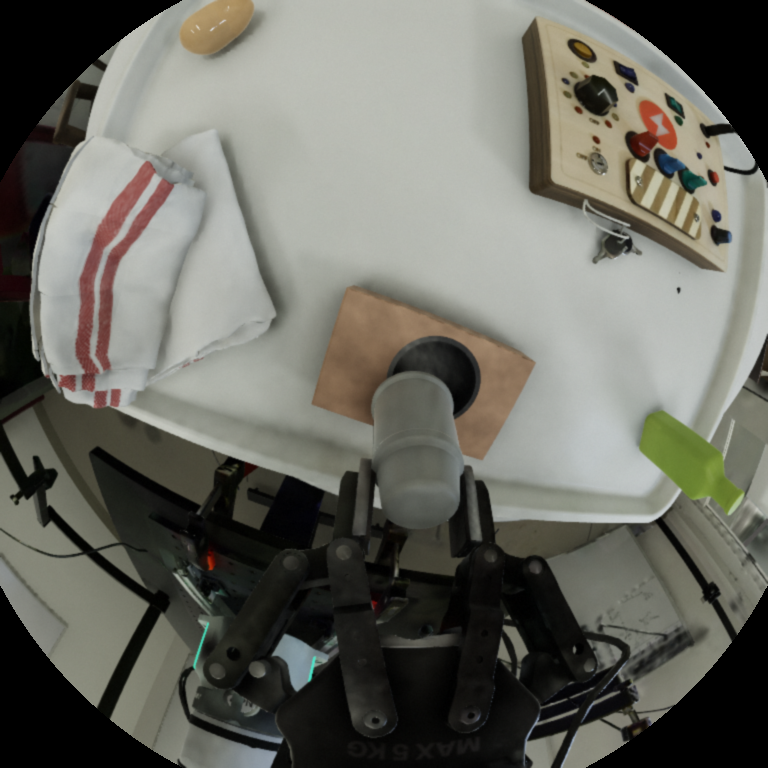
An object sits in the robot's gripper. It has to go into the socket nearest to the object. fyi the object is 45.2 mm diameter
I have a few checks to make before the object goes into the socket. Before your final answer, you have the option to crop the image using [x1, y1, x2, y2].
[290, 300, 550, 560]
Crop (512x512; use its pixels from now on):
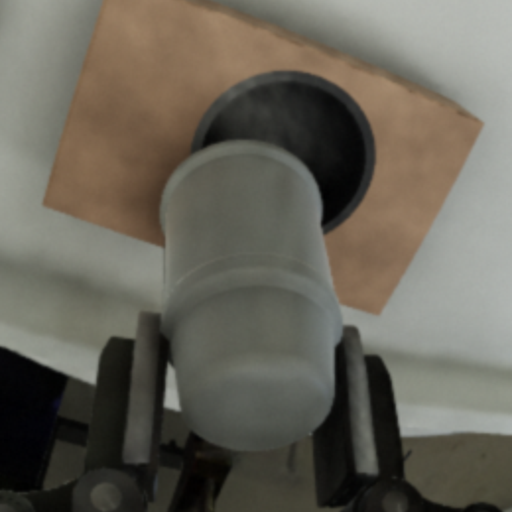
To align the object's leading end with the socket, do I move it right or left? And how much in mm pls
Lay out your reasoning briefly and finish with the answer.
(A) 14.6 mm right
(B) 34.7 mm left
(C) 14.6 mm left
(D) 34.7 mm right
Leading end at (241, 210), socket at (284, 162)
Gap along the axis ≈ 8.9 mm
Pushed straight in, it lands at (239, 197)
Its miss has a component of 50.1 px left
Scale that way ≈ 3.43 px/mm
Offset = 50.1 / 3.43 = 14.6 mm
Answer: A
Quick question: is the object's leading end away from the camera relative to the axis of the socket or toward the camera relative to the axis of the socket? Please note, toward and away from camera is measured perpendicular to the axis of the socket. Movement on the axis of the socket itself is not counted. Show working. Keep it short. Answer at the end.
Leading end at (241, 210), socket at (284, 162)
Gap along the axis ≈ 8.9 mm
Pushed straight in, it lands at (239, 197)
Its miss has a component of 25.8 px away from the camera
Scale that way ≈ 3.16 px/mm
Offset = 25.8 / 3.16 = 8.2 mm
Answer: away
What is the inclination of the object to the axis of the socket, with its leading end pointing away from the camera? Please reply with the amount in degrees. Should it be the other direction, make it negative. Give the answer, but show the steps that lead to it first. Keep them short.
Leading end at (241, 210)
50 mm back along its center line: (252, 336)
If it were straight, that would be at (249, 315)
The difference has a component of 21.7 px away from the camera
At about 3.78 px/mm, that's 21.7 / 3.78 = 5.7 mm
Its back end leans asin(5.7 / 50) = 7° that way, so its leading end points toward the camera
Answer: -7
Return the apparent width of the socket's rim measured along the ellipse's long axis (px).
166 px
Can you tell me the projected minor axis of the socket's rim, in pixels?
154 px
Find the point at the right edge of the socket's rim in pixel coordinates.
(365, 147)
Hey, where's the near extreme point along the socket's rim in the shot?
(269, 82)
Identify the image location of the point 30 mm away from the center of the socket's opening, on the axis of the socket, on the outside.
(297, 207)
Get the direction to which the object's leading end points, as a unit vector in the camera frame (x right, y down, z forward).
[0.03, -0.47, 0.88]
